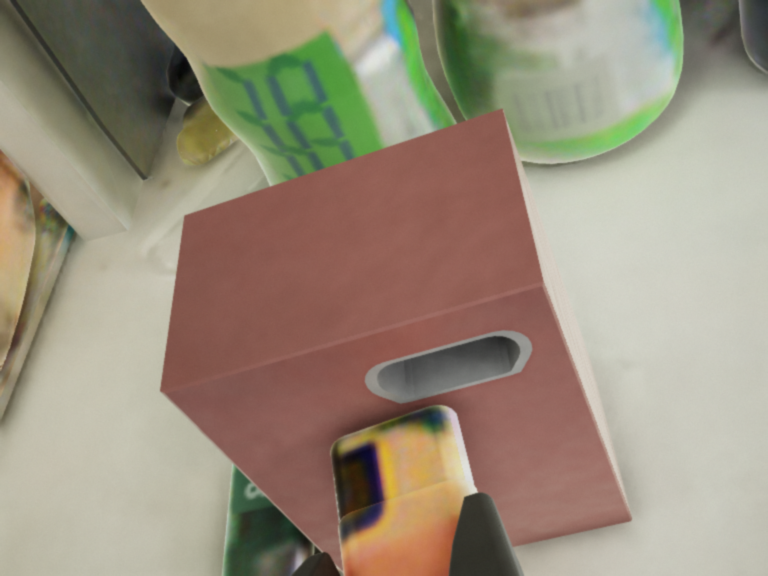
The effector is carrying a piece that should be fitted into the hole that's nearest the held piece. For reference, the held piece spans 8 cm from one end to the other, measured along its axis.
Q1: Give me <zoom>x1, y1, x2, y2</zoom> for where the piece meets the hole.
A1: <zoom>250, 156, 670, 576</zoom>
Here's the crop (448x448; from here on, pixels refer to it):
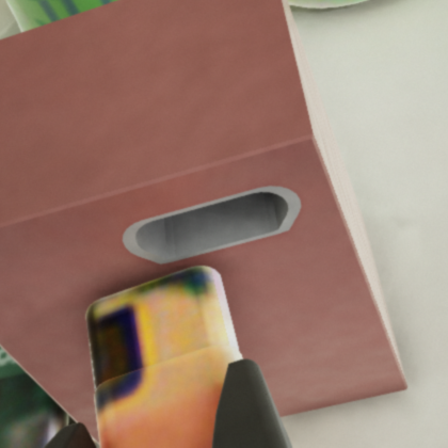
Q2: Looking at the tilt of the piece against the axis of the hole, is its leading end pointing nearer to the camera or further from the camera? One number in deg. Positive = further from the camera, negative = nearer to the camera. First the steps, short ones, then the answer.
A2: If it were straight, the piece would be seen about 57° from end-on
It's seen about 56° from end-on
Its tail end leans 57 - 56 = 1° nearer to the camera, so its leading end points further from the camera
Answer: +1
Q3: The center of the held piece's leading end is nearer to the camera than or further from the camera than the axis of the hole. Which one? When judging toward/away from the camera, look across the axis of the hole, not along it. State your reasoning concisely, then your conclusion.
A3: Leading end at [153, 295], hole at [212, 226]
Gap along the axis ≈ 2.9 mm
Pushed straight in, it lands at [152, 279]
Its miss has a component of 46.8 px further from the camera
Scale that way ≈ 3.78 px/mm
Offset = 46.8 / 3.78 = 12.4 mm
Answer: Further
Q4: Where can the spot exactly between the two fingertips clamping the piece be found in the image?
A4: [171, 426]
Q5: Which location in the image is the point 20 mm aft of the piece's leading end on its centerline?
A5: [175, 412]
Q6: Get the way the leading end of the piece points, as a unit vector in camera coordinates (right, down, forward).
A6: [-0.15, -0.72, 0.68]
